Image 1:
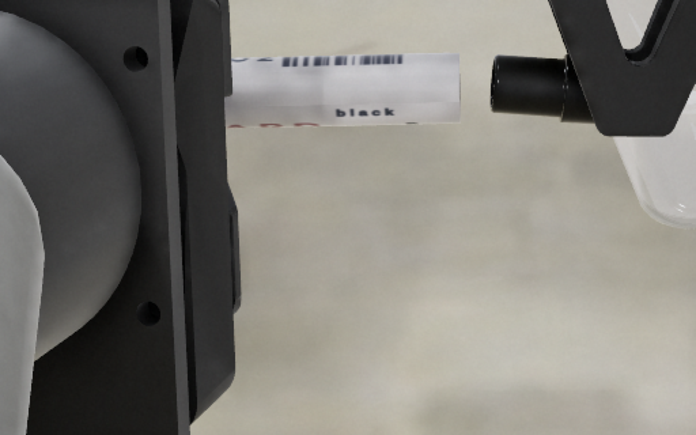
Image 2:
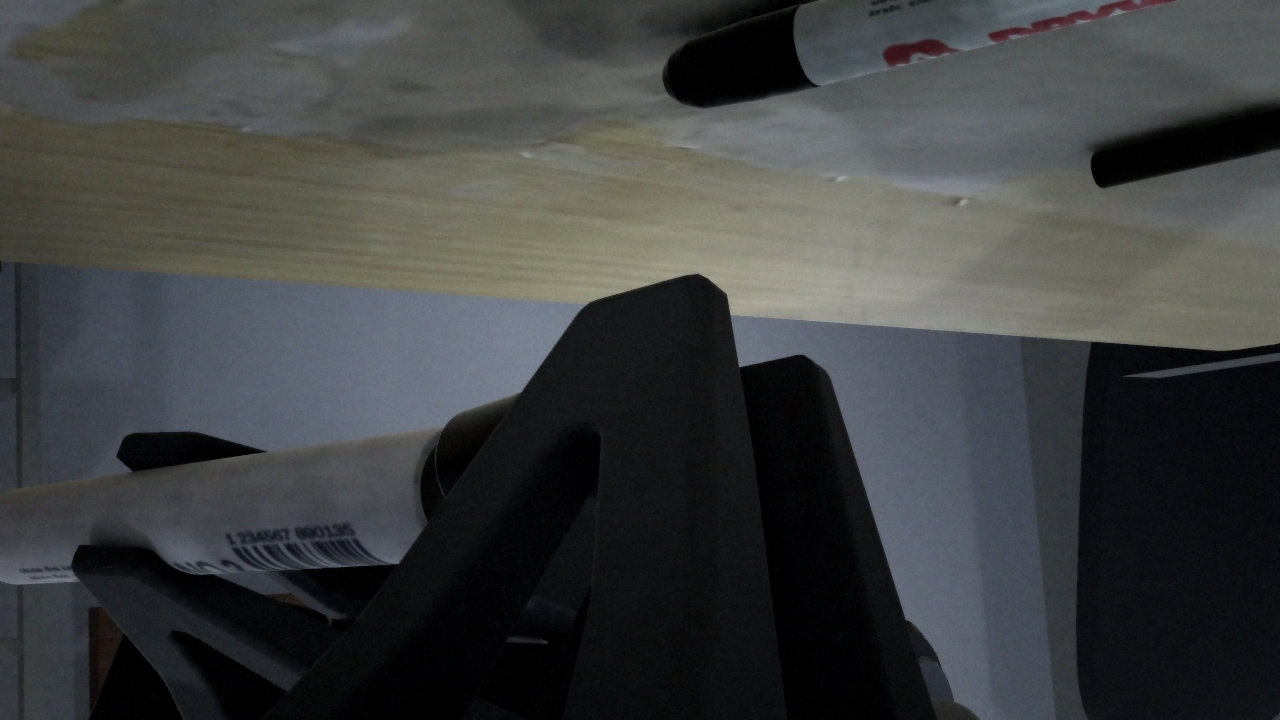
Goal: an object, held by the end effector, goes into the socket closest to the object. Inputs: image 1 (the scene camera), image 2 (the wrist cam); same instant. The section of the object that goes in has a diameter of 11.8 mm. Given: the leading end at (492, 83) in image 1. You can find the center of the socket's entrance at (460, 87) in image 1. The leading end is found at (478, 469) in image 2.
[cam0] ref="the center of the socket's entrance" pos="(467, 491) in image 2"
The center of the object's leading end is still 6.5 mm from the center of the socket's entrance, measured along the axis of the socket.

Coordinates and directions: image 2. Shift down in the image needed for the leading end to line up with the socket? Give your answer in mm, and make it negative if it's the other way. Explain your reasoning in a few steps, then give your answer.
Leading end at (478, 469), socket at (467, 491)
Gap along the axis ≈ 6.5 mm
Pushed straight in, it lands at (435, 474)
Its miss has a component of 20.6 px up in the image
Scale that way ≈ 9.79 px/mm
Offset = 20.6 / 9.79 = 2.1 mm
Final answer: 2.1
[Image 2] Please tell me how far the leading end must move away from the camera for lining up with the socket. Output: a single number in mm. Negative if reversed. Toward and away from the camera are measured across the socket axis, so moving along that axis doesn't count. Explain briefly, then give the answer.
Image 2: leading end at (478, 469), socket at (467, 491)
Image 1: leading end at (492, 83), socket at (460, 87)
Let g be the gap along the axis, d the offset away from image 2's camera, and s the offset downward in image 2
s ≈ -2.1 mm
In image 2 it looks 1.3 mm out along the axis: 0.66 g + 0.75 d + 0.01 s = 1.3
In image 1 it looks 6.5 mm out along the axis: 1.0 g - 0.01 d - 0.01 s = 6.5
Solving: g = 6.4 mm, d = -3.9 mm
Final answer: 3.9
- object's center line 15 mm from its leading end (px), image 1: (567, 88)
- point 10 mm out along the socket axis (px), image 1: (510, 86)
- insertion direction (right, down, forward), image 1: [-1.00, 0.02, 0.06]
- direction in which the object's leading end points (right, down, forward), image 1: [-1.00, -0.07, 0.00]
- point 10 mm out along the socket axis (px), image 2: (534, 484)
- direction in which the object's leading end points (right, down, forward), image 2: [-0.73, 0.23, 0.64]
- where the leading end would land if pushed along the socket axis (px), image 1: (460, 84)
